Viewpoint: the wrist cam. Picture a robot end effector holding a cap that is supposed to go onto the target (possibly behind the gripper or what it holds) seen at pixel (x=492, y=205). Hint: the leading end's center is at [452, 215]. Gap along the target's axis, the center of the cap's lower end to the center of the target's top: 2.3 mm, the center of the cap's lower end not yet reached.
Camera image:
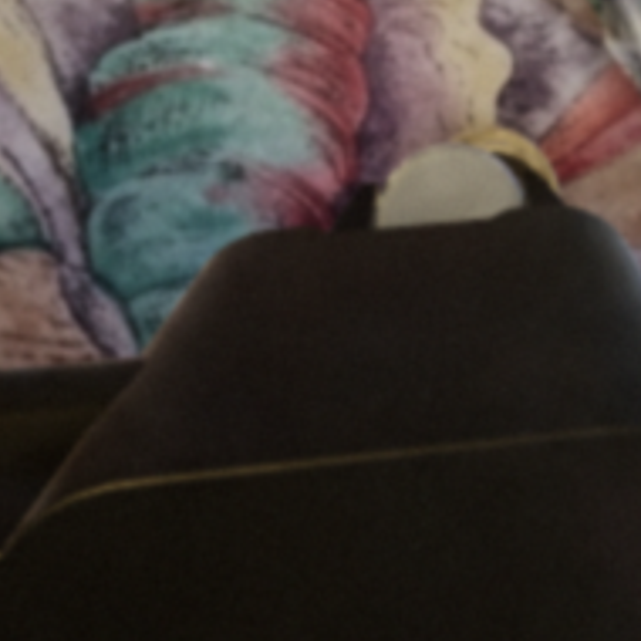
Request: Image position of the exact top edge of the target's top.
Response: [492, 143]
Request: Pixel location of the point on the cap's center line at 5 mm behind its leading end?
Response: [451, 220]
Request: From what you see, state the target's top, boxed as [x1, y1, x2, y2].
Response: [430, 144, 553, 266]
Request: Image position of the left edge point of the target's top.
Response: [429, 206]
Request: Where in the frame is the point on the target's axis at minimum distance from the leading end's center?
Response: [492, 207]
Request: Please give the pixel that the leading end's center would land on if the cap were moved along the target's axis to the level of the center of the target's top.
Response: [452, 212]
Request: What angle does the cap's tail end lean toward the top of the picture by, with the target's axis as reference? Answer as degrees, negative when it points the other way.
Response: 0
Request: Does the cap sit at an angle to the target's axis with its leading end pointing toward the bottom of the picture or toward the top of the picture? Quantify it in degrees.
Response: 0°
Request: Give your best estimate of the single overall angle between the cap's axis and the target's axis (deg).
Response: 1°
